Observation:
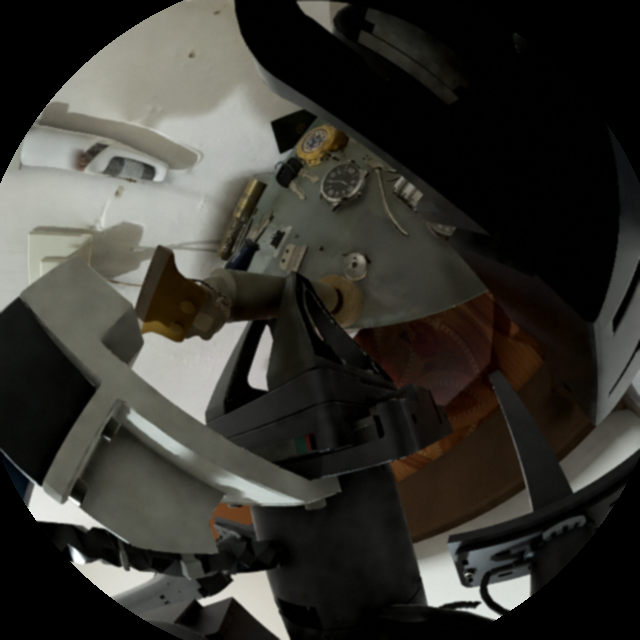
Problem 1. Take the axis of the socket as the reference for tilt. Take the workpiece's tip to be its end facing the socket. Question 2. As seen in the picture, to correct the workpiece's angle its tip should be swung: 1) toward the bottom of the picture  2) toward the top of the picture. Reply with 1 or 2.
1
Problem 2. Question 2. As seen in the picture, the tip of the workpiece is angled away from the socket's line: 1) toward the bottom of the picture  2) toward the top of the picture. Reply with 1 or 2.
2
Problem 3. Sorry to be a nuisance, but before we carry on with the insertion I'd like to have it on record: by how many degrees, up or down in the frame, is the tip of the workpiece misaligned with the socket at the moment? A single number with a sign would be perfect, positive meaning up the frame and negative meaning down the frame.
+3.6°
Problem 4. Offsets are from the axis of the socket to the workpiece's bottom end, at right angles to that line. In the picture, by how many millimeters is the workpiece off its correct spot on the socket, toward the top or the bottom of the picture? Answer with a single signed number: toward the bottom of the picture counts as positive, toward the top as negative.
-1.6 mm
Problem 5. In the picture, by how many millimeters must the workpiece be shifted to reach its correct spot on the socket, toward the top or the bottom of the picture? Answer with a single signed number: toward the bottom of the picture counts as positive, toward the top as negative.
+1.6 mm
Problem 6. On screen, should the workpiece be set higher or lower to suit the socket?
lower
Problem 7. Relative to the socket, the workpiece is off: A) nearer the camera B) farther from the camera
B
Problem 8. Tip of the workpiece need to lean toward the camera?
Yes
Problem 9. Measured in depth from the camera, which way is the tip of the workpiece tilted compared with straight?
Away from the camera
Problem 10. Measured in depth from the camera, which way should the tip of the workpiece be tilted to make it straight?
Toward the camera
